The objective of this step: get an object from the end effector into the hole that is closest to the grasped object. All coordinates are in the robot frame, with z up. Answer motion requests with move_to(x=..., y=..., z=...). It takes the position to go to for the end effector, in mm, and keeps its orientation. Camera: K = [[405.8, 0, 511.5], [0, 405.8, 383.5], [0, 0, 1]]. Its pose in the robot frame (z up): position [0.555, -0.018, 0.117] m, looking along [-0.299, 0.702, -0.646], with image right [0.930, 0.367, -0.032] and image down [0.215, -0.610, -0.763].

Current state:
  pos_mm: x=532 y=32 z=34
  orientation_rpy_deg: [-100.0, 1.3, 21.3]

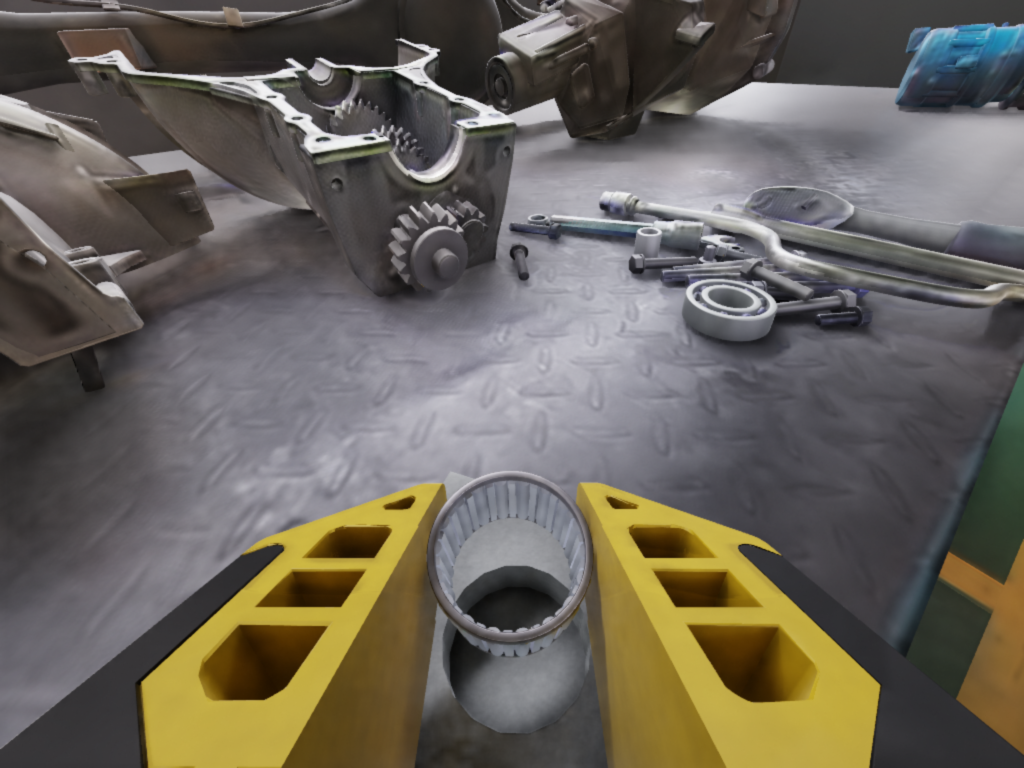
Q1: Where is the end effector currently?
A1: x=532 y=32 z=34
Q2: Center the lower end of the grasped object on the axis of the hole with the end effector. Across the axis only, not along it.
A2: move_to(x=535, y=25, z=34)
